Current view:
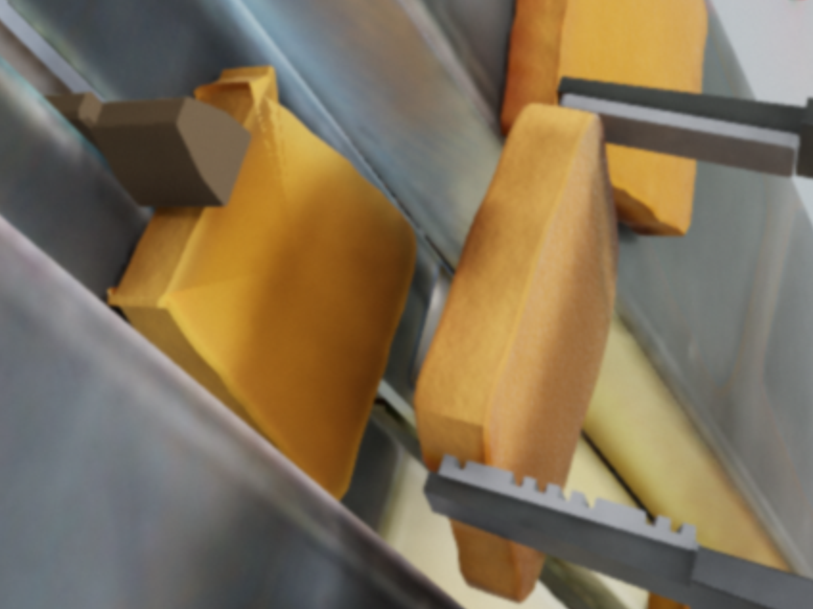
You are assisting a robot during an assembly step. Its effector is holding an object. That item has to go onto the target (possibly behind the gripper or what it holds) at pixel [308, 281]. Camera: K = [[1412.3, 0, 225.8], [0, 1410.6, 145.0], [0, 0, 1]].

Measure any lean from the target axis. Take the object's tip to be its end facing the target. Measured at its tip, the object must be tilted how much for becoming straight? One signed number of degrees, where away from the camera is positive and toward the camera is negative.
+13°
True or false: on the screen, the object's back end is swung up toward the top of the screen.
False
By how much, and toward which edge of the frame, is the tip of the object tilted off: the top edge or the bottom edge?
11° toward the top edge
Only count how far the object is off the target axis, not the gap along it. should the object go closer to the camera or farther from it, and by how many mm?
closer to the camera, 24.5 mm
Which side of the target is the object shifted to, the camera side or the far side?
The far side, 24.5 mm.
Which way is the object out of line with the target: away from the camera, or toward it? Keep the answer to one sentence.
It is out of line away from the camera.
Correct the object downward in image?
No
